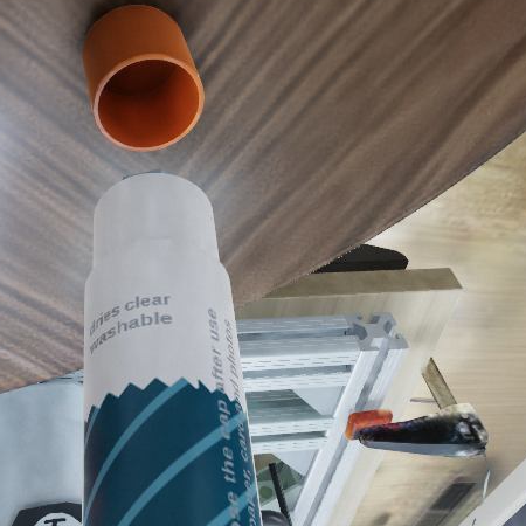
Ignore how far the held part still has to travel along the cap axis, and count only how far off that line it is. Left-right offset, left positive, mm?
5.1 mm
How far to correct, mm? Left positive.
-5.1 mm
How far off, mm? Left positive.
5.1 mm
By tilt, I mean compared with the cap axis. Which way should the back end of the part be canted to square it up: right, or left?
It should be canted right.
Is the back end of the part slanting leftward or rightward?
It slants leftward.
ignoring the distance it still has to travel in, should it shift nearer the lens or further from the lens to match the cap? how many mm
further from the lens, 5.9 mm
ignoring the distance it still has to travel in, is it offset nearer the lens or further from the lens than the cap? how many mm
nearer the lens, 5.9 mm
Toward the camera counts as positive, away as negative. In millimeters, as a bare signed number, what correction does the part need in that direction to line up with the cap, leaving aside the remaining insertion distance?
-5.9
